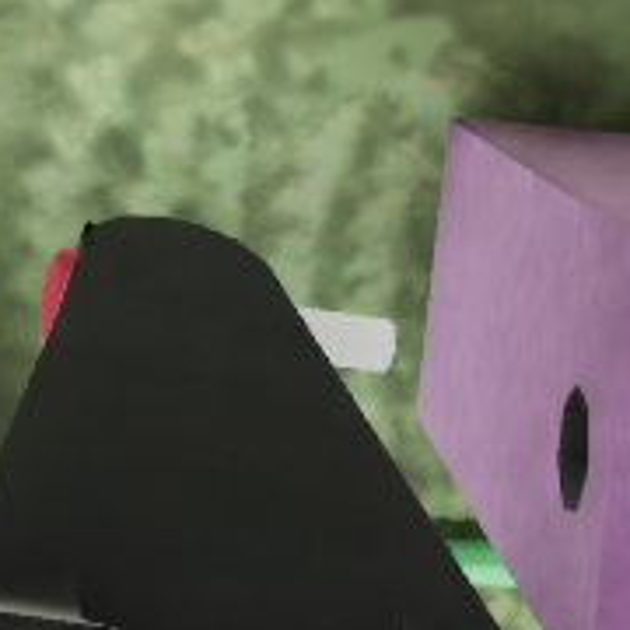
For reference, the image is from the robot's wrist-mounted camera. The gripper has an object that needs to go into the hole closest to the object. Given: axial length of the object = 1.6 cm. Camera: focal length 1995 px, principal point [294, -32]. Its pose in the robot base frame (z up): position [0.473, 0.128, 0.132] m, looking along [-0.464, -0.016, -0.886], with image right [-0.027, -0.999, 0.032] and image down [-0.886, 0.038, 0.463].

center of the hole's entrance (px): [573, 449]
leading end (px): [388, 348]
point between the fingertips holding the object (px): [122, 253]
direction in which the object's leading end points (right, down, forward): [0.94, 0.19, 0.28]
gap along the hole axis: 8 mm
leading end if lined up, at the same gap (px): [389, 433]
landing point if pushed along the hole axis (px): [566, 365]

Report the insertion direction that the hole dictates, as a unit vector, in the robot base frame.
[-0.16, -0.99, 0.00]

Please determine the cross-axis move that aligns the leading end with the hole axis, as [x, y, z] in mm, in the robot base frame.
[-1.5, 0.2, 3.9]

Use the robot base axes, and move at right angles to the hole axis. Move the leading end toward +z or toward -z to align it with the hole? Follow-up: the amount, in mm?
+z, 4 mm

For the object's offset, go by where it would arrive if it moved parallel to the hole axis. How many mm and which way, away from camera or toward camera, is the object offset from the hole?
2 mm away from the camera.

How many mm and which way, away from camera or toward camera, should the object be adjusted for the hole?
2 mm toward the camera.

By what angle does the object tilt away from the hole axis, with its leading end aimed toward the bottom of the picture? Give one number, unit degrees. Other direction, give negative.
3

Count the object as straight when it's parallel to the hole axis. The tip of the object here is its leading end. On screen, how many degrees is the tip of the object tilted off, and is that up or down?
3°, down

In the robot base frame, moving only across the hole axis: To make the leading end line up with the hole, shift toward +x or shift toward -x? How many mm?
-x, 1 mm

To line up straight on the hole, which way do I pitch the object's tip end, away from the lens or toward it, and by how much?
Toward the lens, 12°

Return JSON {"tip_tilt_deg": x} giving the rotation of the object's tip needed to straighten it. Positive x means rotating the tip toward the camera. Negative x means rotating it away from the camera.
{"tip_tilt_deg": 12}
